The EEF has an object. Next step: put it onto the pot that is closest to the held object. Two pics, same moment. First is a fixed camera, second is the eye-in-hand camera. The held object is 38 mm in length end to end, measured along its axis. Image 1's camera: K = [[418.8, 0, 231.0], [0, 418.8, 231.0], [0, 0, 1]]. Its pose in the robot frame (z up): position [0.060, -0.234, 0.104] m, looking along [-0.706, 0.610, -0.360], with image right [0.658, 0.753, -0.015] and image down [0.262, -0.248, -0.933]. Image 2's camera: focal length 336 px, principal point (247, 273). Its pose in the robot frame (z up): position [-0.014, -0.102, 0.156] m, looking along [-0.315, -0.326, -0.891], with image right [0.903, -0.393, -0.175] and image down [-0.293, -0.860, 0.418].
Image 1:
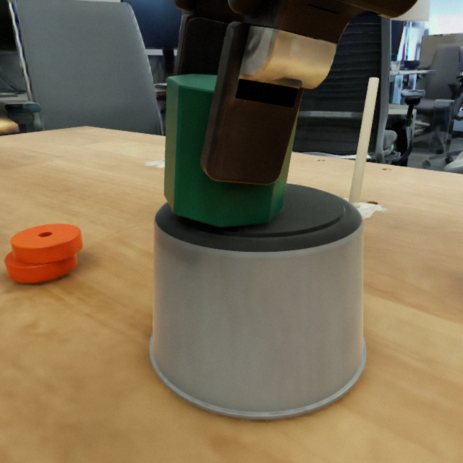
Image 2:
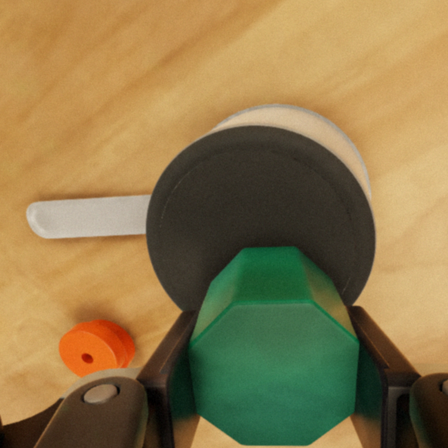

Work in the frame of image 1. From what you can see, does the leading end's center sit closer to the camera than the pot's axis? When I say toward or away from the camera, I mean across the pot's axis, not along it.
yes
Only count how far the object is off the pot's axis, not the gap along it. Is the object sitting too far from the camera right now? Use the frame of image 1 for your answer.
No
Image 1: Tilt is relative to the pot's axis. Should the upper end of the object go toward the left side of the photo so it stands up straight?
Yes
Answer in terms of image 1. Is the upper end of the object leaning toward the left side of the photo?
No
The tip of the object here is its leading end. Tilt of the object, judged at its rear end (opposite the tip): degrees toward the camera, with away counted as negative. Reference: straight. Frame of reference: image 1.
5.6°
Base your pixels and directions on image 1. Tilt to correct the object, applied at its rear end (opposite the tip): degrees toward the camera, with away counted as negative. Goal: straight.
-5.6°
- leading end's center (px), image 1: (223, 201)
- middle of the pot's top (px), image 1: (257, 202)
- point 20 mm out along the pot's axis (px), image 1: (257, 147)
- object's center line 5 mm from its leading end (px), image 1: (224, 187)
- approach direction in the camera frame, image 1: [0.02, 0.93, 0.36]
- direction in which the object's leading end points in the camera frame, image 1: [-0.10, 0.89, 0.45]
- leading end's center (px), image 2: (270, 303)
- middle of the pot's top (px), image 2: (252, 254)
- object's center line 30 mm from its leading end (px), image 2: (272, 359)
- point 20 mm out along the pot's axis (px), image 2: (240, 282)
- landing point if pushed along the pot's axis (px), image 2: (271, 297)
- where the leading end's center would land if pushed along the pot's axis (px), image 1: (223, 212)
